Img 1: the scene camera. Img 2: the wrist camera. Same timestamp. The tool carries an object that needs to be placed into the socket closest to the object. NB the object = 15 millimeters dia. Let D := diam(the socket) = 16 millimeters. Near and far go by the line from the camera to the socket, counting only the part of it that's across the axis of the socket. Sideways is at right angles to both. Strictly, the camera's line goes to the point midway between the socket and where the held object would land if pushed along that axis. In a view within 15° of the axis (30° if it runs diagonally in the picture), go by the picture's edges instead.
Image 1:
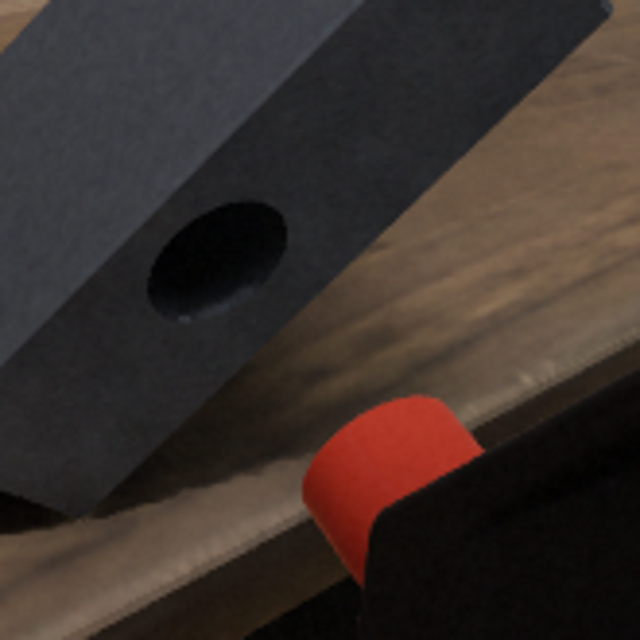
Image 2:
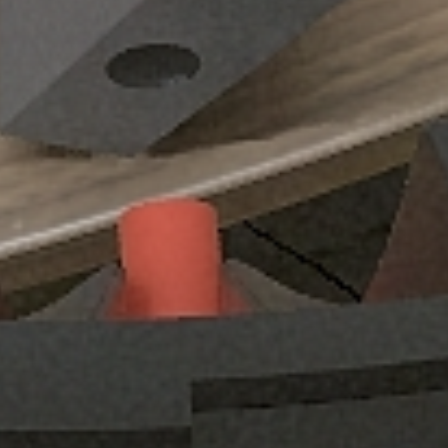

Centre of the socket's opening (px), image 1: [218, 263]
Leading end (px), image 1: [374, 455]
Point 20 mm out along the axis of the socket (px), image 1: [329, 408]
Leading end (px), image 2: [167, 214]
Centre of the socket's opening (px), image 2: [153, 67]
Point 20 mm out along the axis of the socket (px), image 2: [163, 178]
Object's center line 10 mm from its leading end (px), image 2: [172, 276]
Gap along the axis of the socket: 26.4 mm
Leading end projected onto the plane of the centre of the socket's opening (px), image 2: [153, 64]
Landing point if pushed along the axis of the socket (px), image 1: [221, 256]
